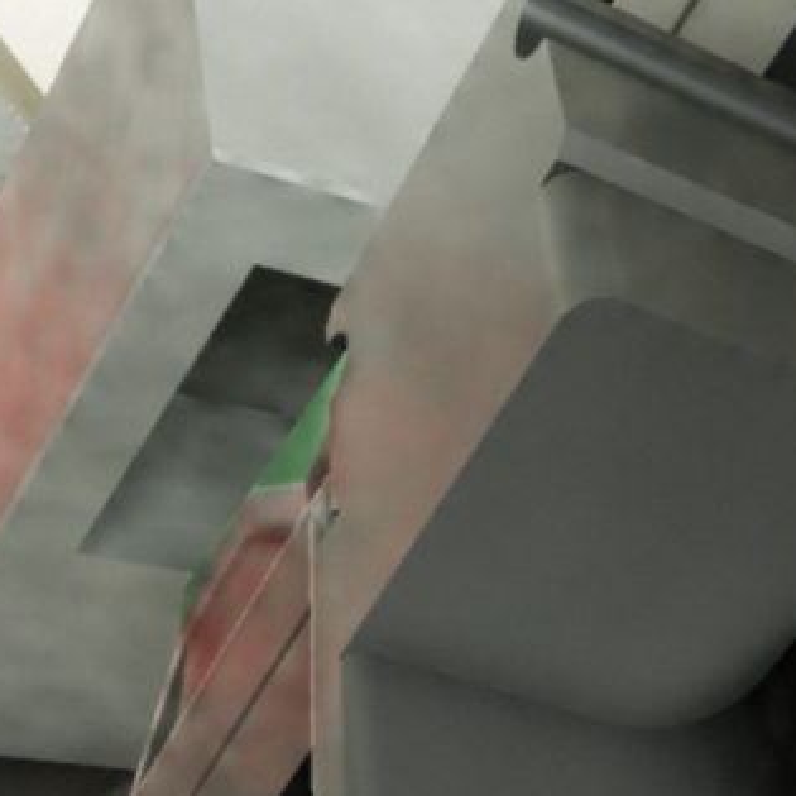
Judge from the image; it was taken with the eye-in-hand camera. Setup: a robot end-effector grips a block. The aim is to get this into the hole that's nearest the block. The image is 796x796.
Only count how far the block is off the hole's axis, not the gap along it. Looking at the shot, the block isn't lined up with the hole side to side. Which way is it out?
Right

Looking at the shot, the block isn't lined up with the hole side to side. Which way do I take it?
Left

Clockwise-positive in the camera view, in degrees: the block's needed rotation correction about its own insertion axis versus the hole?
3°

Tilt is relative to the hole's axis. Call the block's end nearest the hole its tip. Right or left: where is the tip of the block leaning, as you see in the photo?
right

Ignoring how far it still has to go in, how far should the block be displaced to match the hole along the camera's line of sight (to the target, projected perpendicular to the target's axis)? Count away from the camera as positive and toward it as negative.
-2.8 mm

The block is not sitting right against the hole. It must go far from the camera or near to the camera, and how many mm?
Near to the camera, by 2.8 mm.

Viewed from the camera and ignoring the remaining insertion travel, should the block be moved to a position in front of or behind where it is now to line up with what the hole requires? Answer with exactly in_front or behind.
in_front
